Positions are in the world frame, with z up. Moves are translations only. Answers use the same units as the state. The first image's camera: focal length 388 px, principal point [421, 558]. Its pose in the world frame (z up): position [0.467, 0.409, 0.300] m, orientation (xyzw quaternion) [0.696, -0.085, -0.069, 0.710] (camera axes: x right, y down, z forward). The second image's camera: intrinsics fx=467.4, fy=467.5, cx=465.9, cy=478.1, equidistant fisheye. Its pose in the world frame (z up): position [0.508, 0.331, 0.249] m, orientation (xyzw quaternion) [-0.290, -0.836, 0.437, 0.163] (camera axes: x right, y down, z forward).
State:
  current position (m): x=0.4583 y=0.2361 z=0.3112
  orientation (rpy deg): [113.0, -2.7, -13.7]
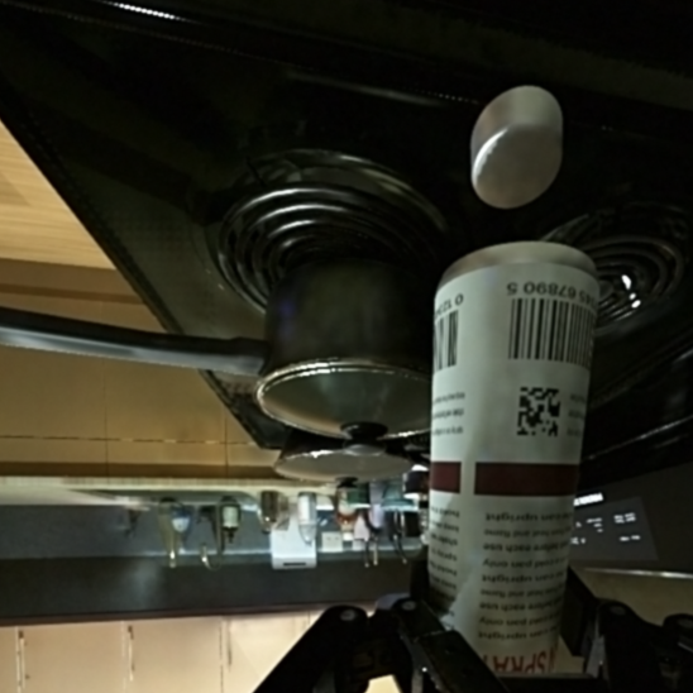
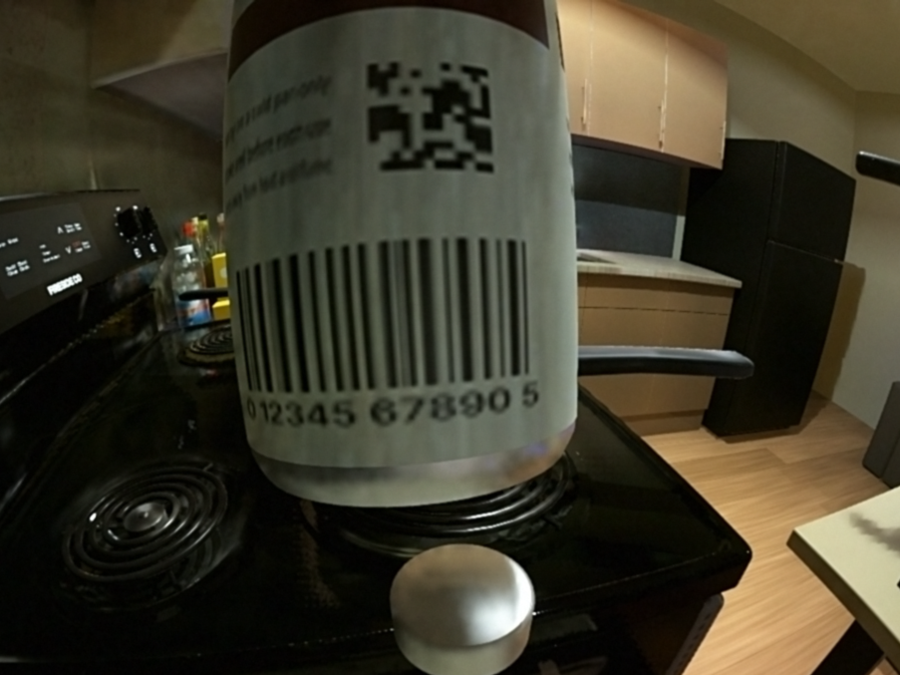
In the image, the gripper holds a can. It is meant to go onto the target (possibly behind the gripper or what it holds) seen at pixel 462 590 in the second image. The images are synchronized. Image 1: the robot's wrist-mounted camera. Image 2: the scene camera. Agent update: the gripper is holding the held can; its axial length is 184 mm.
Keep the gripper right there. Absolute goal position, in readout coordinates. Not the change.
x=0.4583 y=0.2361 z=0.3112
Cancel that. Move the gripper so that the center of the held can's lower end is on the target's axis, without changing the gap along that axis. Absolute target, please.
x=0.4586 y=0.2500 z=0.3112
